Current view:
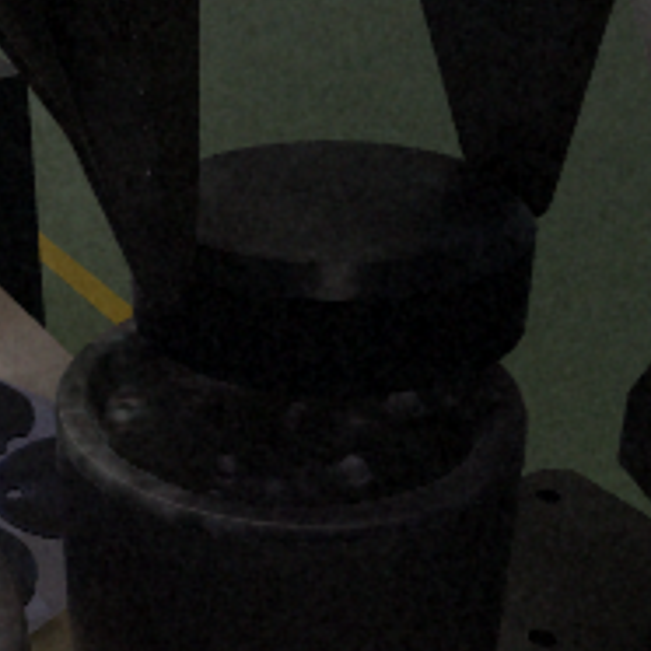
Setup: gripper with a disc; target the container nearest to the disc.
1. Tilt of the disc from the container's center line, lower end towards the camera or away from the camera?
towards
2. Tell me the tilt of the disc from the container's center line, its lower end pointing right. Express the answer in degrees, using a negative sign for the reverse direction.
0
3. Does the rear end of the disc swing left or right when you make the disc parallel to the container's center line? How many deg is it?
0 deg
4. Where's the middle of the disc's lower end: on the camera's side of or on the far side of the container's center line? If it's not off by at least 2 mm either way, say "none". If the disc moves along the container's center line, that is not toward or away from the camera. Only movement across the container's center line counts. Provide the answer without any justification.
far side
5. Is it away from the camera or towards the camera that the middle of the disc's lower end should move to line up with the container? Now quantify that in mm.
towards, 3.4 mm
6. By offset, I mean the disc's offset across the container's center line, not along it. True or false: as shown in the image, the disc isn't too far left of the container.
True
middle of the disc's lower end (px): [322, 304]
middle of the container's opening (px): [283, 387]
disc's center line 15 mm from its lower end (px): [326, 212]
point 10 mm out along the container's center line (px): [284, 331]
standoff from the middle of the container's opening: 13.1 mm
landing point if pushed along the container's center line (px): [319, 378]
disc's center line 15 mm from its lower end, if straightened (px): [326, 213]
